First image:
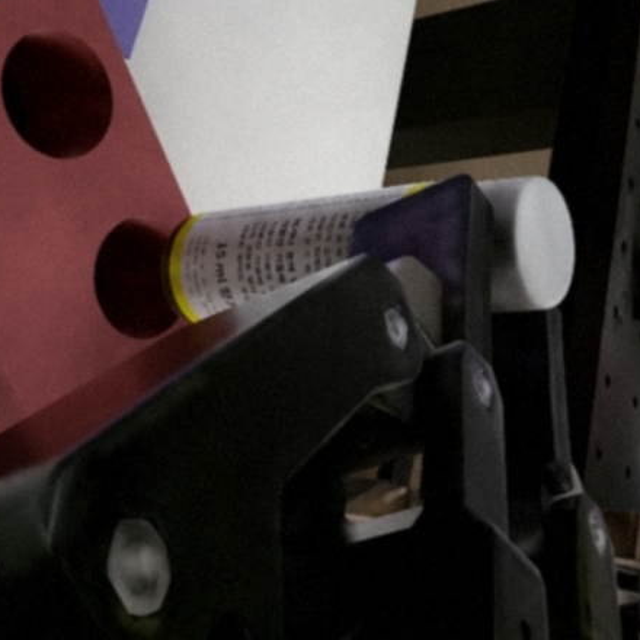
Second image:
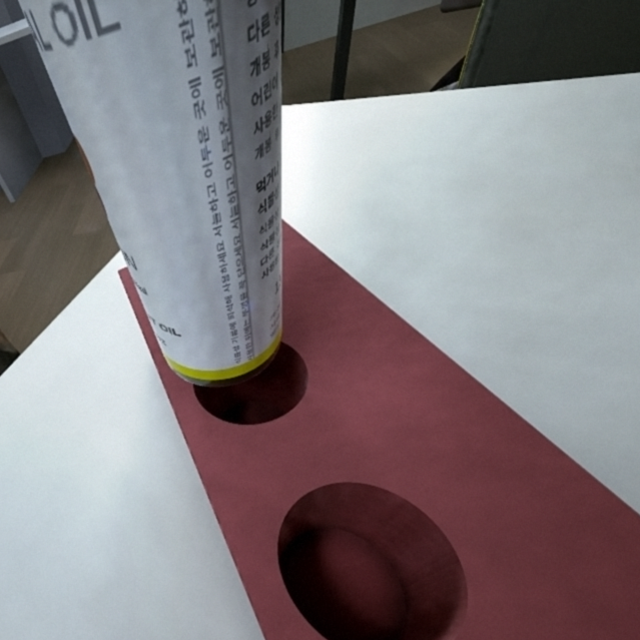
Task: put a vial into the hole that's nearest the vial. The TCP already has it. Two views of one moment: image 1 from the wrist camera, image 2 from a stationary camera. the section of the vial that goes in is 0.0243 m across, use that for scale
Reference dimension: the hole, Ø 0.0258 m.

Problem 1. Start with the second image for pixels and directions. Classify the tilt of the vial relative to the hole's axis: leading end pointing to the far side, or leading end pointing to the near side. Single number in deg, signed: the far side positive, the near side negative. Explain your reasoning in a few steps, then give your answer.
Leading end at (220, 343)
30 mm back along its center line: (195, 203)
If it were straight, that would be at (197, 202)
The difference has a component of 0.5 px to the near side
At about 3.45 px/mm, that's 0.5 / 3.45 = 0.1 mm
Its tail end leans asin(0.1 / 30) = 0° that way
Final answer: 0
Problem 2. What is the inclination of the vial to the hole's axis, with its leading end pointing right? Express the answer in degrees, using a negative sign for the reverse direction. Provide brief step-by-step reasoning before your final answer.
Leading end at (220, 343)
30 mm back along its center line: (195, 203)
If it were straight, that would be at (197, 202)
The difference has a component of 1.7 px left
At about 7.14 px/mm, that's 1.7 / 7.14 = 0.2 mm
Its tail end leans asin(0.2 / 30) = 0° that way
Final answer: 0
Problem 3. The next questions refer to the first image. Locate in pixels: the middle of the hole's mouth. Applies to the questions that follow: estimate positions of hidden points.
(144, 277)
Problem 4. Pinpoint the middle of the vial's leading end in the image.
(201, 271)
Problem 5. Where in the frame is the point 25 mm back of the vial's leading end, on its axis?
(293, 264)
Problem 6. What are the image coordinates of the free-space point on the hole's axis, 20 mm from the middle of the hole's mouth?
(211, 273)
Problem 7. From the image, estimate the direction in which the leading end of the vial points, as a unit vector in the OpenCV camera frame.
[-0.79, 0.08, 0.60]
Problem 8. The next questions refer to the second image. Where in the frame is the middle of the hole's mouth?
(248, 376)
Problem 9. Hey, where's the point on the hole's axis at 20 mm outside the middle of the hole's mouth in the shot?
(242, 312)
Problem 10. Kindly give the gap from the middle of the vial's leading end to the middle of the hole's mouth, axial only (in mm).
12.0
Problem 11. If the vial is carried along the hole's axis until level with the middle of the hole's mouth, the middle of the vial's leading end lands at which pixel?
(226, 378)
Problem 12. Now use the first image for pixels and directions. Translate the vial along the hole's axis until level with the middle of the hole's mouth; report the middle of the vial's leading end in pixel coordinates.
(162, 274)
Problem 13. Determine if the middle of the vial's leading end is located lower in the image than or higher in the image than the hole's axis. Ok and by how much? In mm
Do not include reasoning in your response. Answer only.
0.5 mm higher
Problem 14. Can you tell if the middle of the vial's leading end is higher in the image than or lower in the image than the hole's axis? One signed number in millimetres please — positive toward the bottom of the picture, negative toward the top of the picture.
-0.5
